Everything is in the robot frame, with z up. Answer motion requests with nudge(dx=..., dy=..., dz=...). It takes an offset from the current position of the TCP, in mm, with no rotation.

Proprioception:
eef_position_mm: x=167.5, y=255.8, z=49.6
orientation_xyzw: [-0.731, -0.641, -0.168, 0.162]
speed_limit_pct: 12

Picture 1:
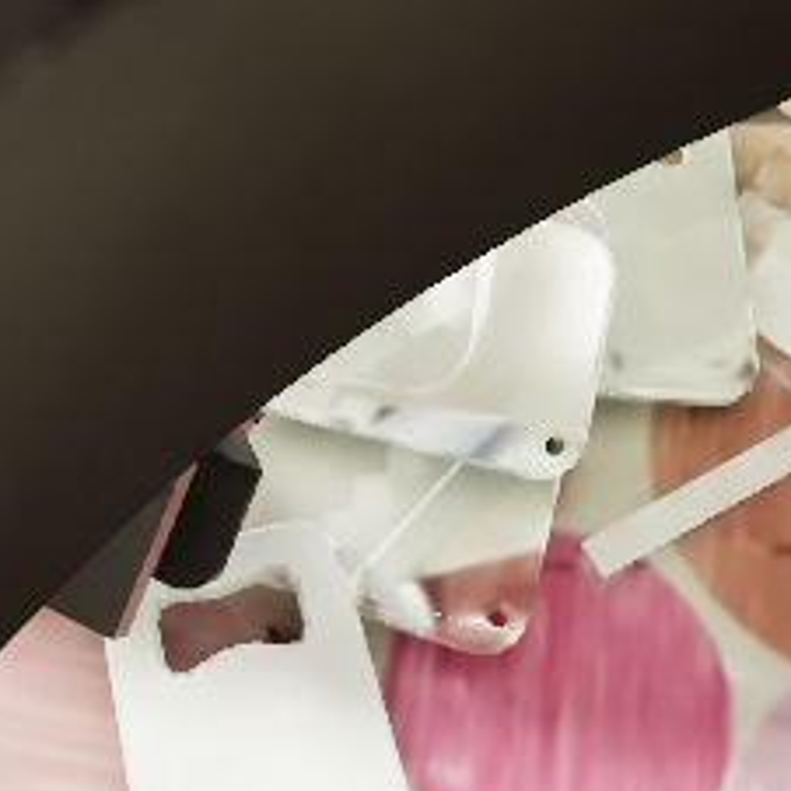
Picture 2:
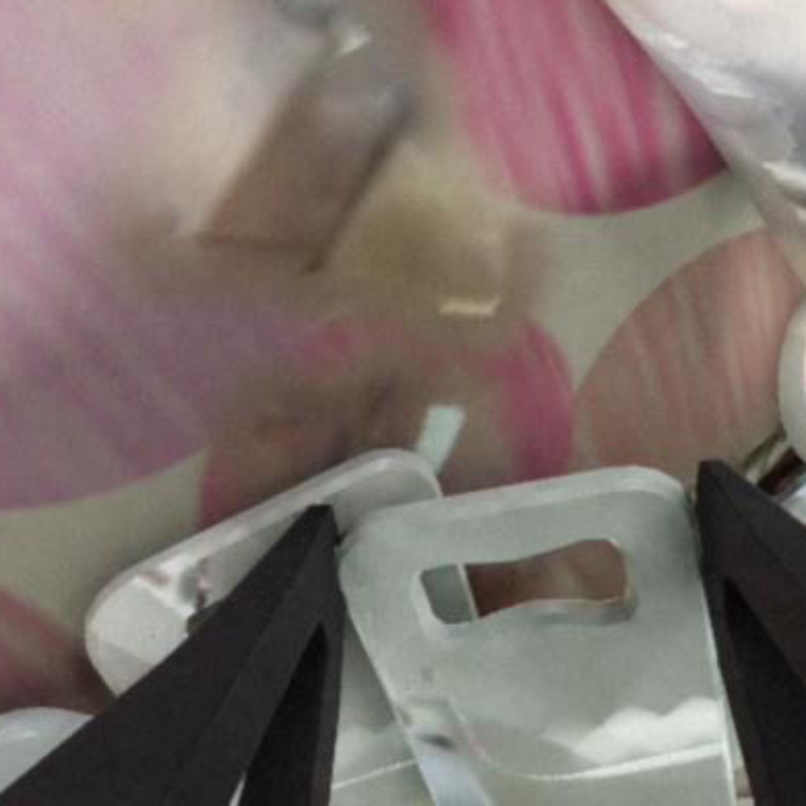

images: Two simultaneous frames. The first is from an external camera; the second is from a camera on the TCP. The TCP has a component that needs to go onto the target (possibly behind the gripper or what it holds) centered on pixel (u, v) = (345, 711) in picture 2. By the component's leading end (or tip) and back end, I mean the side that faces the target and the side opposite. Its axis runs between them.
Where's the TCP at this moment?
x=167.5, y=255.8, z=49.6
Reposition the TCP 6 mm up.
nudge(dx=0.0, dy=0.0, dz=6.0)
